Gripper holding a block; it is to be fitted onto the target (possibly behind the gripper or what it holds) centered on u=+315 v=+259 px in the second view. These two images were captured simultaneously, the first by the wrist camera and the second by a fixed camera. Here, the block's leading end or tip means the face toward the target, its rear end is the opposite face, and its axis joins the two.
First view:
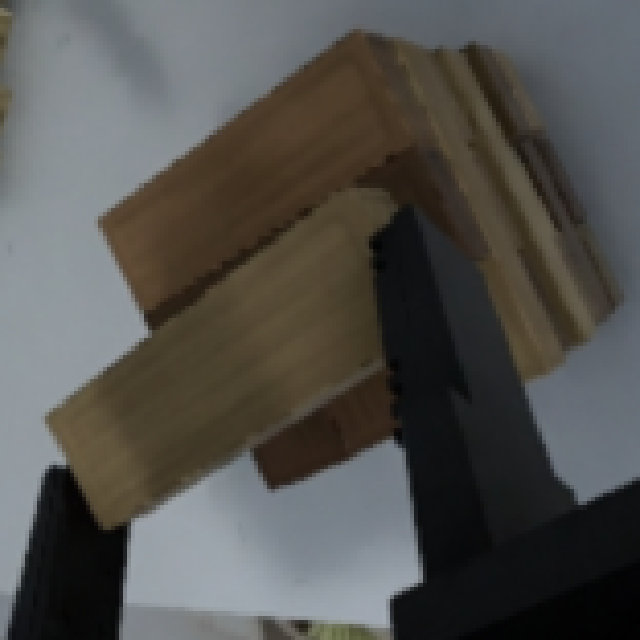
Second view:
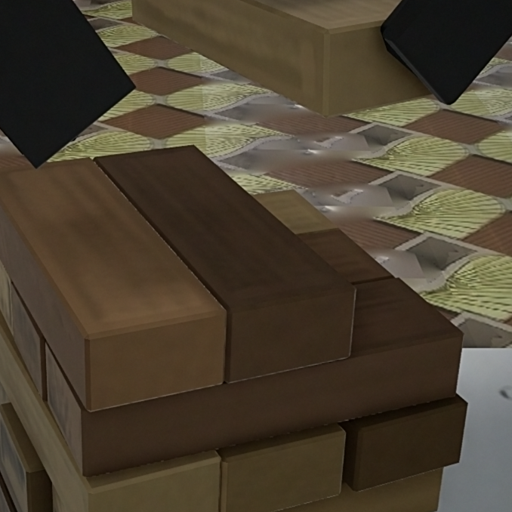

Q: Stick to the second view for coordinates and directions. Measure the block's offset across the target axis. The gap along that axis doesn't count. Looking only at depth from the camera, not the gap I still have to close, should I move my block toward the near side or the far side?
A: Toward the far side.

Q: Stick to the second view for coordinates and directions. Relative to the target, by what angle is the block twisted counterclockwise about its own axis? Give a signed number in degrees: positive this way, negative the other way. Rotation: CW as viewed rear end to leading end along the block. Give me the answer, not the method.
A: +6

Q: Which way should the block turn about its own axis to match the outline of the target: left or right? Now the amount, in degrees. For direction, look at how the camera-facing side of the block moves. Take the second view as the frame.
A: 6 deg left

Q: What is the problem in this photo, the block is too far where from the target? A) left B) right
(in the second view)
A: A

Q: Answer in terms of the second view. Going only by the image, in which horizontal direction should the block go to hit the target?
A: Rightward

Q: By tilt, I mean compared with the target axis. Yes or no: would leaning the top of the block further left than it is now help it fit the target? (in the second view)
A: no

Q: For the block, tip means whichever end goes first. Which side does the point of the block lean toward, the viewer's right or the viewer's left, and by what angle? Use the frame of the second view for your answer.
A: The viewer's right, 3°

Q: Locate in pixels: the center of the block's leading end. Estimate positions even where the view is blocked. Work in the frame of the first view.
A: (255, 367)

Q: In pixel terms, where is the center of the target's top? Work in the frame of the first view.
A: (371, 384)

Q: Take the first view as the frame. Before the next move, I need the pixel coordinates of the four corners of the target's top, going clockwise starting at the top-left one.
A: (301, 355), (393, 307), (446, 416), (350, 457)

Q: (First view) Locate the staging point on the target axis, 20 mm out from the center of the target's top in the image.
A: (326, 404)

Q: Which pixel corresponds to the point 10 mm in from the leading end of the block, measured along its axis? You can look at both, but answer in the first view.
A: (221, 374)

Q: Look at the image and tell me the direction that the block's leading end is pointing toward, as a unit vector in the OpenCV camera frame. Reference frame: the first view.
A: [0.50, -0.17, 0.85]

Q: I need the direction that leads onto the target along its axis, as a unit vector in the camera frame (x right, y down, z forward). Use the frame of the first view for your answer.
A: [0.49, -0.22, 0.84]

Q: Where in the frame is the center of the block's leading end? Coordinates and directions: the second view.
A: (271, 54)

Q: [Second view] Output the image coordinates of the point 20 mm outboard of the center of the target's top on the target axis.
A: (322, 160)

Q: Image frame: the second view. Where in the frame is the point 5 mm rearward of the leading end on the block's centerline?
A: (271, 25)

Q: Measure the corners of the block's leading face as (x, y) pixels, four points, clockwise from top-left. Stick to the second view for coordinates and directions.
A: (131, 21), (232, 6), (445, 95), (324, 120)

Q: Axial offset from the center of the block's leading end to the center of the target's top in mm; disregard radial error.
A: 40 mm

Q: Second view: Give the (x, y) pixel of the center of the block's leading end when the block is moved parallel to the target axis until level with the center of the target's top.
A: (260, 262)

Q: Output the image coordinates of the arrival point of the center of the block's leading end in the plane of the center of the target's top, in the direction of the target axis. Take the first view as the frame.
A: (358, 333)
